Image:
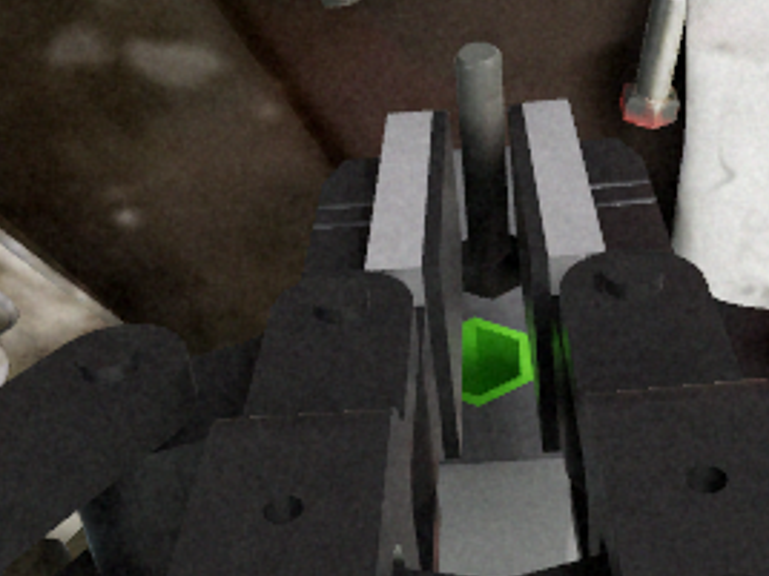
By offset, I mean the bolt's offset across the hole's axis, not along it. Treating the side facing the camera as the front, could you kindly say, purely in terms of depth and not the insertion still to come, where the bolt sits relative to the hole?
In front of it
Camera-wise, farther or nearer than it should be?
Nearer
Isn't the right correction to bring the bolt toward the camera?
No
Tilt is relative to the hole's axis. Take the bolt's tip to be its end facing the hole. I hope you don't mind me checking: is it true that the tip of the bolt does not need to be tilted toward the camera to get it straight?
Yes
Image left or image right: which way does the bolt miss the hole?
Image right
